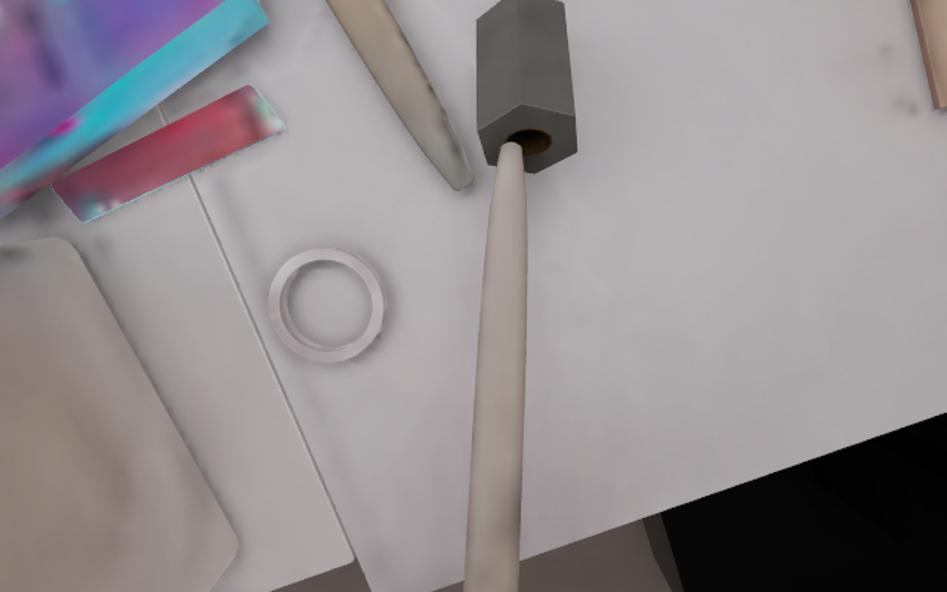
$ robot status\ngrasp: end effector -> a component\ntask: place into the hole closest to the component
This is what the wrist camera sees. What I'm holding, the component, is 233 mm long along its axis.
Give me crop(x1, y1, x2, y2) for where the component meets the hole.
crop(400, 60, 610, 270)
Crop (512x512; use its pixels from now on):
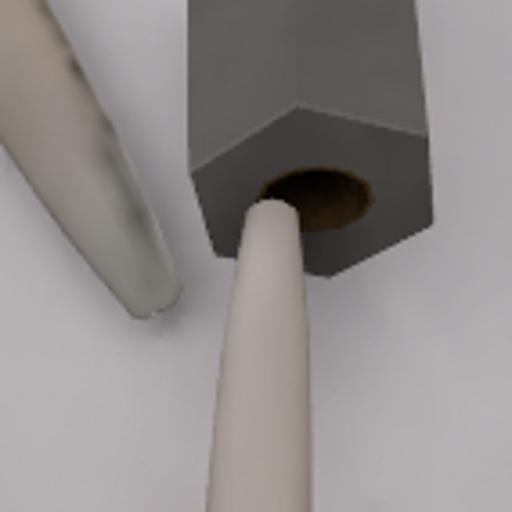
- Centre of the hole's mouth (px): (314, 200)
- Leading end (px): (272, 207)
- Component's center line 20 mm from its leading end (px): (267, 328)
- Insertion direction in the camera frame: [0.00, -0.92, 0.40]
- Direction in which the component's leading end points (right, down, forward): [0.06, -0.95, 0.32]
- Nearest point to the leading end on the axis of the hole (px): (315, 207)
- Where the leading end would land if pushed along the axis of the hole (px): (272, 200)

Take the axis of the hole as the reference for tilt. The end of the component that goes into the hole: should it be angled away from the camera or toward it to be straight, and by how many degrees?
Away from the camera, 4°

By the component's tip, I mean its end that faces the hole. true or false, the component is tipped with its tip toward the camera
true

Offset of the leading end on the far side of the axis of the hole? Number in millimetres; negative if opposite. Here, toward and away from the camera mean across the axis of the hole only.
-1

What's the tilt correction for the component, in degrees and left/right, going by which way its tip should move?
4° left

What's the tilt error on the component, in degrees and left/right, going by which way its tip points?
4° right

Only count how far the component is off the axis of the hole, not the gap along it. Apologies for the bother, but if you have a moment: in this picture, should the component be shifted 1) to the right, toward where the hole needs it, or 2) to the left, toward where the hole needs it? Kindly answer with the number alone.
1

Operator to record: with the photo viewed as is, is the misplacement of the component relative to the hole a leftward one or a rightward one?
Leftward
